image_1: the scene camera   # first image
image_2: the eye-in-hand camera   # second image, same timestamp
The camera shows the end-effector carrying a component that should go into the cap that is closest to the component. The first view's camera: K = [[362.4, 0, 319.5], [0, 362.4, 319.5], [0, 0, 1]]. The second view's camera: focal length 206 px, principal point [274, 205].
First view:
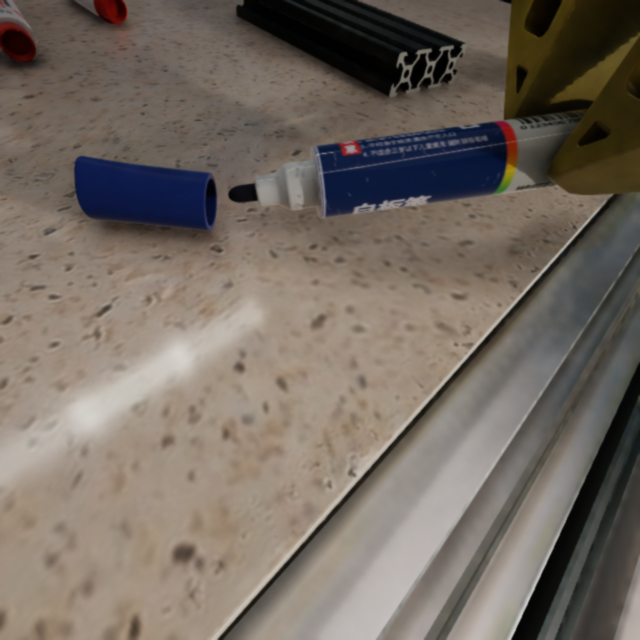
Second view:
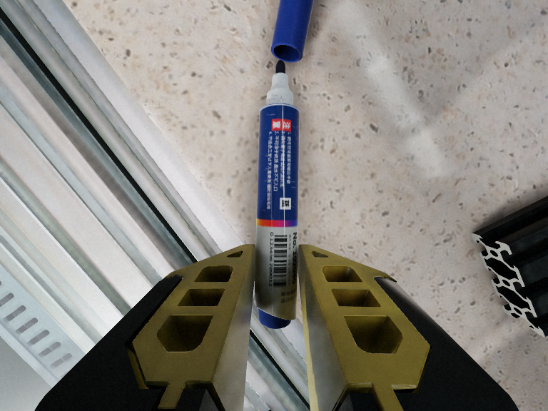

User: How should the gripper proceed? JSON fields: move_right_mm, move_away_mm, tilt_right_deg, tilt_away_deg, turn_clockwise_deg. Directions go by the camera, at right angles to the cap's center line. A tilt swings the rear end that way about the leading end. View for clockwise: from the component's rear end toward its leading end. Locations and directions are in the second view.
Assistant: {"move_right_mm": 2.1, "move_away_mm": 3.8, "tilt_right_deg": -10, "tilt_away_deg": 10, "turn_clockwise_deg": 0}
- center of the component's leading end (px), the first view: [228, 195]
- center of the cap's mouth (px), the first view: [211, 202]
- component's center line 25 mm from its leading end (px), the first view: [320, 183]
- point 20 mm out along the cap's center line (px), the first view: [282, 210]
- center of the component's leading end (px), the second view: [280, 60]
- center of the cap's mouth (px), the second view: [286, 53]
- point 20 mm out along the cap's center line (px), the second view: [278, 97]
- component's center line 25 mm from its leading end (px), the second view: [279, 115]
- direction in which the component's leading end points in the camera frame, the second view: [0.02, -1.00, 0.00]
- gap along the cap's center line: 5 mm
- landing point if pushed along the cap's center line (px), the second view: [283, 47]
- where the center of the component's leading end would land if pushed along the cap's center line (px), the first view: [207, 193]
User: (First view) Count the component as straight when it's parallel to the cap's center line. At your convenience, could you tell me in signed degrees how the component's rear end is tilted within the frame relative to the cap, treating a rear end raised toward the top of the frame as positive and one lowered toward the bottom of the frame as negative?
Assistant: +13°
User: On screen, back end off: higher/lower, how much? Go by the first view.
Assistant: Higher, 13°
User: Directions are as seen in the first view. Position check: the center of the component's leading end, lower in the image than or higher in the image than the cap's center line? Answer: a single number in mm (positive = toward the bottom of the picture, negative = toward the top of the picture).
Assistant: -2
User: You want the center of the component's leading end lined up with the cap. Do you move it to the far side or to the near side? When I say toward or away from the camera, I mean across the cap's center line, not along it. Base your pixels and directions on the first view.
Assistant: far side
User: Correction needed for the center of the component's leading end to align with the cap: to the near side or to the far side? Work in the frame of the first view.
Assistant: far side
